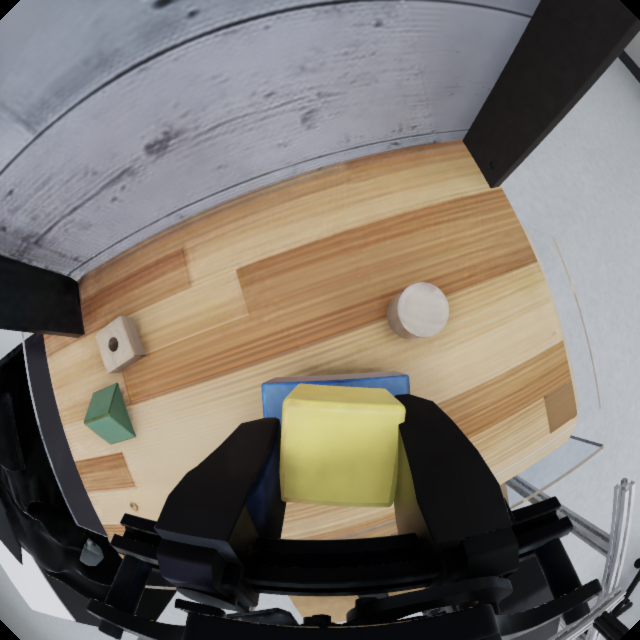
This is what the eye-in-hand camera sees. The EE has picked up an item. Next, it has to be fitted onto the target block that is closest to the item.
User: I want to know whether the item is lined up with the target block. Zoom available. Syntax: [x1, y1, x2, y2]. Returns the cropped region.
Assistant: [160, 240, 420, 500]
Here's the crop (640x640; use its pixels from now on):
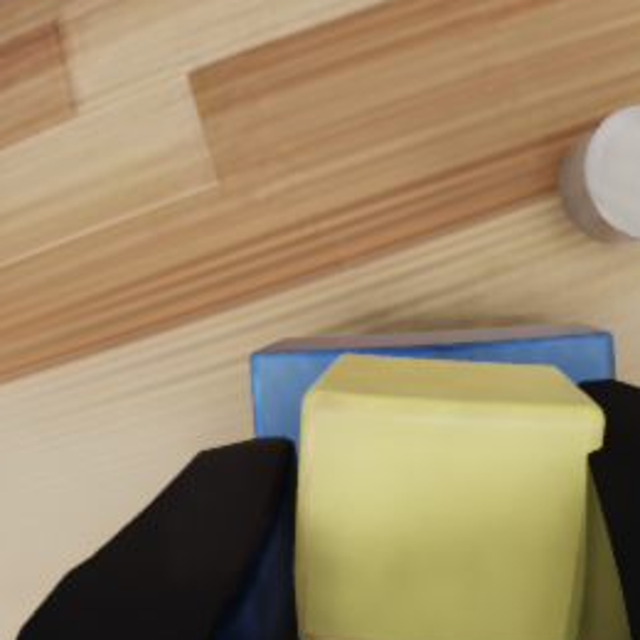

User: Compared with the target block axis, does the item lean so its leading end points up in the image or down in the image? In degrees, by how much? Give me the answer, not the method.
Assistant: Up, 1°

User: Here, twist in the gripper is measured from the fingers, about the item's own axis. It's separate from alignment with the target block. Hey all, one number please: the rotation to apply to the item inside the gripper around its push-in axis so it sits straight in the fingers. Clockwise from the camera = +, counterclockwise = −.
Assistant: -7°

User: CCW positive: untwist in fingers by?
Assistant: +7°

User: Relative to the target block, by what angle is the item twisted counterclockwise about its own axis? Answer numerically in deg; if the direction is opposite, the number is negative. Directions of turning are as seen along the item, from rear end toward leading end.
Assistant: -7

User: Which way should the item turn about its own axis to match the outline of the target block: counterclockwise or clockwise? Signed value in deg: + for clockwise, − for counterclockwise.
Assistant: -7

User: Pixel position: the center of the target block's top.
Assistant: (436, 431)

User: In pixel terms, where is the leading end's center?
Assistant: (441, 461)

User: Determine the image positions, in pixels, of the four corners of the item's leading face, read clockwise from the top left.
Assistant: (338, 351), (558, 364), (538, 559), (327, 546)

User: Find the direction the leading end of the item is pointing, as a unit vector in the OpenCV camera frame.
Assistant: [0.05, 0.08, 1.00]

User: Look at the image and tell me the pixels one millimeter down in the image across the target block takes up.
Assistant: 6.0

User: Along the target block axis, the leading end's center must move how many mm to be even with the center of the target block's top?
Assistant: Hard to tell from nearly end-on: probably 14 to 27 mm. A look from the side would settle it.

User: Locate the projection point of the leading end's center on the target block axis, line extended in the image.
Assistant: (438, 458)

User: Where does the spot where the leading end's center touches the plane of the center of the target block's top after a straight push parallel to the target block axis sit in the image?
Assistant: (438, 433)
